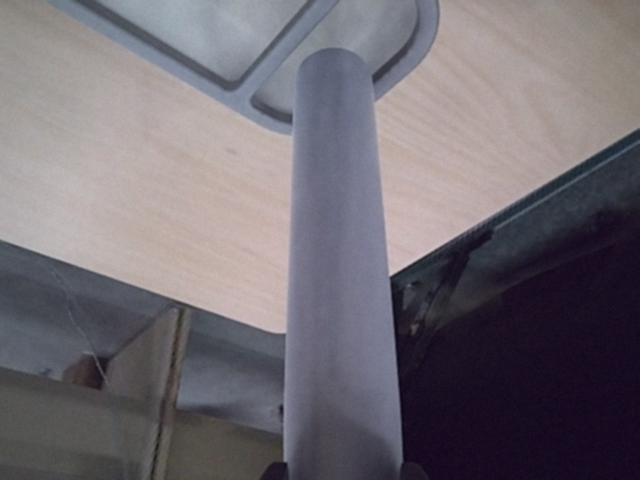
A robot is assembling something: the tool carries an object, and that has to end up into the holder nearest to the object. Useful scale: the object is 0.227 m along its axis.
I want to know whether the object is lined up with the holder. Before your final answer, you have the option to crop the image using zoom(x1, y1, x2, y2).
zoom(160, 40, 550, 430)
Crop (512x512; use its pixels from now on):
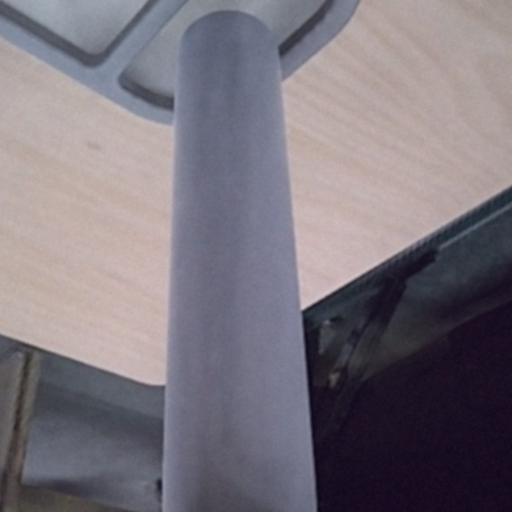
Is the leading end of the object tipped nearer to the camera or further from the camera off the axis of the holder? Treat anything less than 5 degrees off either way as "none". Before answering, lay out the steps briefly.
If it were straight, the object would be seen about 39° from end-on
It's seen about 38° from end-on
Its back end leans 39 - 38 = 1° nearer to the camera, so its leading end points further from the camera
=> none
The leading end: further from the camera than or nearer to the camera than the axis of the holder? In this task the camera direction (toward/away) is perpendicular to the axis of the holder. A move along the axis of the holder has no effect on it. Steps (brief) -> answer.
Leading end at [227, 49], holder at [234, 33]
Gap along the axis ≈ 3.9 mm
Pushed straight in, it lands at [227, 39]
Its miss has a component of 6.6 px further from the camera
Scale that way ≈ 3.35 px/mm
Offset = 6.6 / 3.35 = 2.0 mm
=> Further
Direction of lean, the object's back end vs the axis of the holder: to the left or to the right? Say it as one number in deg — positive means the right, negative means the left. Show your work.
Leading end at [227, 49]
50 mm back along its center line: [231, 204]
If it were straight, that would be at [226, 207]
The difference has a component of 5.1 px to the right
At about 4.86 px/mm, that's 5.1 / 4.86 = 1.0 mm
Its back end leans asin(1.0 / 50) = 1° that way, so its leading end points to the left
=> 1
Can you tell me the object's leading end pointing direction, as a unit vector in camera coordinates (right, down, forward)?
[0.00, -0.80, 0.59]
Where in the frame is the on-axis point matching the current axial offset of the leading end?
[234, 43]
